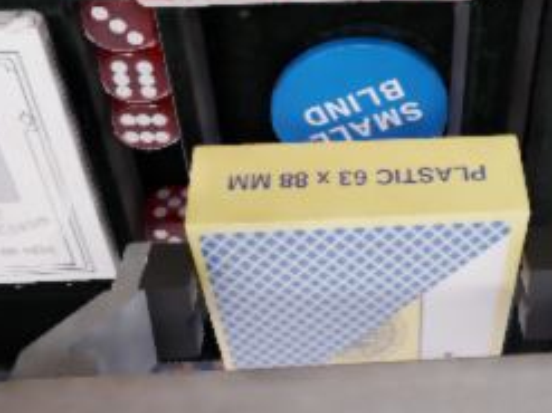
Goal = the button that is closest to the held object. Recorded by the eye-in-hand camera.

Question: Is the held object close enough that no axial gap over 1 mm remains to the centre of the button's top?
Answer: no
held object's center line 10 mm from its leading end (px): (363, 298)
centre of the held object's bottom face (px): (361, 261)
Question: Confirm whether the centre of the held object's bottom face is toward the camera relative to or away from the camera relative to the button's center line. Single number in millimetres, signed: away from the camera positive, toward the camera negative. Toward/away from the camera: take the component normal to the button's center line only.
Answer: 4.1
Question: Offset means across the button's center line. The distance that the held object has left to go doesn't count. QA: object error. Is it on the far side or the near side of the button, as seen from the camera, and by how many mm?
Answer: Far side, 4.1 mm
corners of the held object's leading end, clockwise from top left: (193, 144), (517, 133), (482, 344), (246, 356)
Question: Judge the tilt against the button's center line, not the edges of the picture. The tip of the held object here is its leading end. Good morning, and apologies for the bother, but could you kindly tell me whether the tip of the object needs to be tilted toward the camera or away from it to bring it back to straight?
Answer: Away
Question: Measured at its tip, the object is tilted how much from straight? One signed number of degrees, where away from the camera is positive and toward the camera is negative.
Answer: -5.7°
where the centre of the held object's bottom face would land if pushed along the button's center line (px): (356, 126)
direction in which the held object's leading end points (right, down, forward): [-0.07, -0.74, 0.67]
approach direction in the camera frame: [-0.07, -0.67, 0.74]
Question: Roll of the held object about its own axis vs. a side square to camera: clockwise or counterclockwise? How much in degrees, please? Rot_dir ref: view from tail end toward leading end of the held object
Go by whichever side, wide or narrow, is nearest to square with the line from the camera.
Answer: 0.2° counterclockwise
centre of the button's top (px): (360, 115)
